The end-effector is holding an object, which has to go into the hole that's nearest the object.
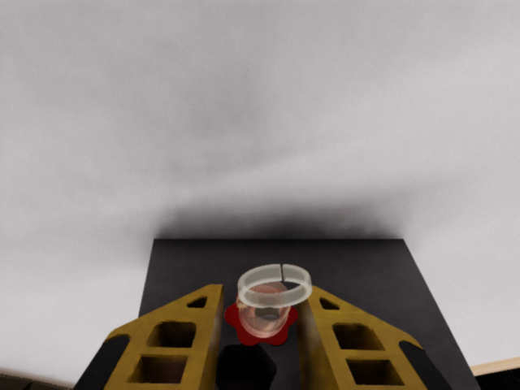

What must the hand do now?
Swing the object's rear end 6.1° left and 8.6° to the far side, pivoting on its leading end. Shift the object 3.0 mm left and 6.7 mm to the near side. Then push it straight in.

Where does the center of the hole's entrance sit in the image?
(243,370)

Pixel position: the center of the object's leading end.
(260,317)

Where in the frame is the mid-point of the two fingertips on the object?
(262,297)

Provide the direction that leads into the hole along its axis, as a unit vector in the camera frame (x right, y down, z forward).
[-0.09, 0.75, 0.65]

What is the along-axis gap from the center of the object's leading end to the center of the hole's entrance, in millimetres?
27.6 mm

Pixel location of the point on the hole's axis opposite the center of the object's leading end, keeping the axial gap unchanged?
(248,334)

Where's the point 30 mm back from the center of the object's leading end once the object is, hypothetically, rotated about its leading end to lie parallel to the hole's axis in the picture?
(270,262)

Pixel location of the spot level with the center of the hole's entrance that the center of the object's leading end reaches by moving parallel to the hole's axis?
(254,354)

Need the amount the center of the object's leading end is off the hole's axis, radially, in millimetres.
7.3 mm
